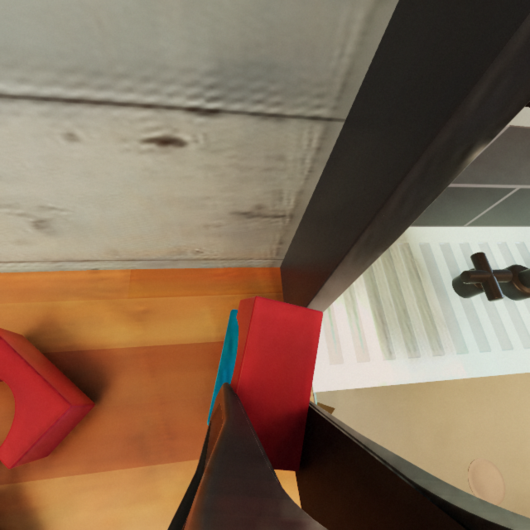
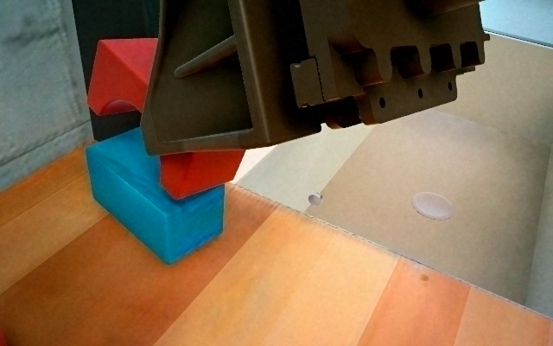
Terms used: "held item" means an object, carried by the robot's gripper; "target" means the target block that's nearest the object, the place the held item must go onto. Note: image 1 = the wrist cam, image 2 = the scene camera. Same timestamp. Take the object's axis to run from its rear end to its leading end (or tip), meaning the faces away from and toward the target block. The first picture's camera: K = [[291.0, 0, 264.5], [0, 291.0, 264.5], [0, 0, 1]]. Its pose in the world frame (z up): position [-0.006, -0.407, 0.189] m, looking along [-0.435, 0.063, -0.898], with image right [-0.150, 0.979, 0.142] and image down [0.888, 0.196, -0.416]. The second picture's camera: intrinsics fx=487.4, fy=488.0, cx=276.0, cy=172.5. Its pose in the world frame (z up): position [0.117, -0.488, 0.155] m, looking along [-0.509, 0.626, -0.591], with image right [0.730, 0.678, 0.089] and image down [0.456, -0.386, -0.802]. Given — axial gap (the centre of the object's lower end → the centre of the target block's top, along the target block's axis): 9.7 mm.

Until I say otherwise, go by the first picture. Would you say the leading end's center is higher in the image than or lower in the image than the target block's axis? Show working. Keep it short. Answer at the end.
Leading end at (256, 369), target block at (248, 367)
Gap along the axis ≈ 9.7 mm
Pushed straight on, it lands at (254, 370)
Its miss has a component of 3.5 px down in the image
Scale that way ≈ 2.11 px/mm
Offset = 3.5 / 2.11 = 1.7 mm
Answer: lower
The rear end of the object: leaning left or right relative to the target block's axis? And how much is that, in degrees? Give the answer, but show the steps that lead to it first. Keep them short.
Leading end at (256, 369)
20 mm back along its center line: (269, 377)
If it were straight, that would be at (262, 364)
The difference has a component of 7.9 px right
At about 2.43 px/mm, that's 7.9 / 2.43 = 3.3 mm
Its rear end leans asin(3.3 / 20) = 9° that way, so its leading end points left
Answer: right, 9°
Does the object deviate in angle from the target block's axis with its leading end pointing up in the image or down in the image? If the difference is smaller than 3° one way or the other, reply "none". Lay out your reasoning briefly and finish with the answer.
Leading end at (256, 369)
20 mm back along its center line: (269, 377)
If it were straight, that would be at (262, 364)
The difference has a component of 13.1 px down in the image
At about 2.61 px/mm, that's 13.1 / 2.61 = 5.0 mm
Its rear end leans asin(5.0 / 20) = 14° that way, so its leading end points up in the image
Answer: up
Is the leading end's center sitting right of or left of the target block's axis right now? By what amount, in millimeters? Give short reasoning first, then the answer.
Leading end at (256, 369), target block at (248, 367)
Gap along the axis ≈ 9.7 mm
Pushed straight on, it lands at (254, 370)
Its miss has a component of 5.3 px right
Scale that way ≈ 1.99 px/mm
Offset = 5.3 / 1.99 = 2.7 mm
Answer: right, 2.7 mm
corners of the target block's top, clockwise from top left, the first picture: (231, 307), (284, 318), (269, 436), (206, 426)
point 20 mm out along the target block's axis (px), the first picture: (253, 362)
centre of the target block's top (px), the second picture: (153, 163)
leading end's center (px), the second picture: (159, 142)
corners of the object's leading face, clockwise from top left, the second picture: (85, 103), (147, 94), (233, 181), (175, 201)
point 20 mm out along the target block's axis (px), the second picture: (149, 120)
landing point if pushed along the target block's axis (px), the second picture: (160, 161)
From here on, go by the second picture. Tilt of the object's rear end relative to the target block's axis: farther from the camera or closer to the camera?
closer
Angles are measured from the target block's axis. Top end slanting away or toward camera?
toward
